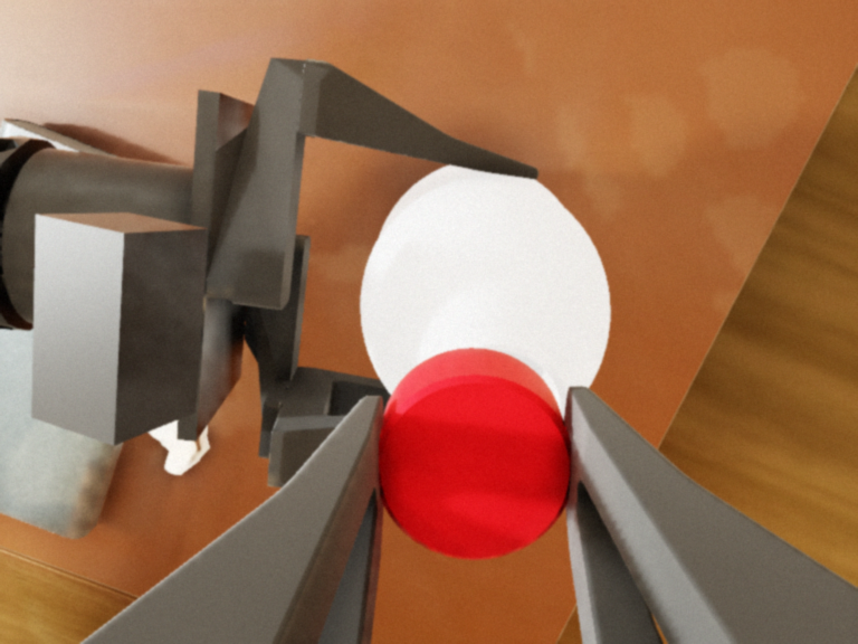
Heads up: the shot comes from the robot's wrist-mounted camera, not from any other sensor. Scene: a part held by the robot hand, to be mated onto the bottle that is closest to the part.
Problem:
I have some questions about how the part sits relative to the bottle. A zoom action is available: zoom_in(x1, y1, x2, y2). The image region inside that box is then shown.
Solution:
zoom_in(340, 280, 630, 570)
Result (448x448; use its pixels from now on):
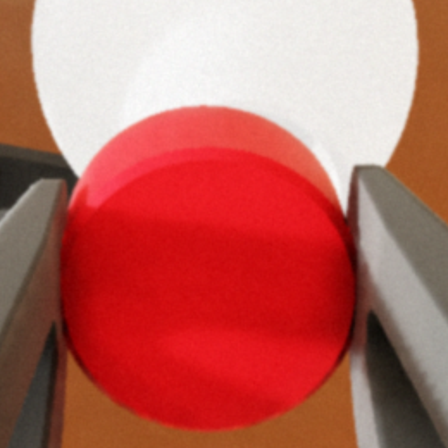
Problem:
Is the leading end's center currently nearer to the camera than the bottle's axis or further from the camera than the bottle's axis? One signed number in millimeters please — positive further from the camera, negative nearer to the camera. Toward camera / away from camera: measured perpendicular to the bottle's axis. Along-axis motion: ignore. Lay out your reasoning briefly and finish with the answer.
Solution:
Leading end at x=204, y=238, bottle at x=246, y=201
Gap along the axis ≈ 6.3 mm
Pushed straight on, it lands at x=203, y=218
Its miss has a component of 13.0 px further from the camera
Scale that way ≈ 8.08 px/mm
Offset = 13.0 / 8.08 = 1.6 mm
Answer: 1.6
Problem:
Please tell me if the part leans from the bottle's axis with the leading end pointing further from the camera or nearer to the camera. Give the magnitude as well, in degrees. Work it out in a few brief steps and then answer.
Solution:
If it were straight, the part would be seen about 21° from end-on
It's seen about 22° from end-on
Its rear end leans 22 - 21 = 1° further from the camera, so its leading end points nearer to the camera
Answer: Nearer, 1°
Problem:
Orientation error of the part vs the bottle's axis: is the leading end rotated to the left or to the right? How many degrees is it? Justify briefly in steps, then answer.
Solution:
Leading end at x=204, y=238
10 mm back along its center line: x=206, y=275
If it were straight, that would be at x=205, y=274
The difference has a component of 1.0 px to the right
At about 9.71 px/mm, that's 1.0 / 9.71 = 0.1 mm
Its rear end leans asin(0.1 / 10) = 1° that way, so its leading end points to the left
Answer: Left, 1°
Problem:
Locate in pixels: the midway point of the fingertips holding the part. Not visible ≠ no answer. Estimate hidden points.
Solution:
x=205, y=220
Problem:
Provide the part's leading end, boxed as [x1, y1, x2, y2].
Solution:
[65, 104, 343, 364]
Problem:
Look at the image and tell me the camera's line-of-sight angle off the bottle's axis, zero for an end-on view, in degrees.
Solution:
20°
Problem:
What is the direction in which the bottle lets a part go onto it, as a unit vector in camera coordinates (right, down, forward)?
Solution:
[0.04, -0.22, 0.98]
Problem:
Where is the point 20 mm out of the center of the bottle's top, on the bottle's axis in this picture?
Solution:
x=256, y=269
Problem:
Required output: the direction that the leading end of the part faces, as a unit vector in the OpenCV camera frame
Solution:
[0.03, -0.23, 0.97]
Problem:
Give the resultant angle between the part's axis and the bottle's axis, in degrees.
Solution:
1°
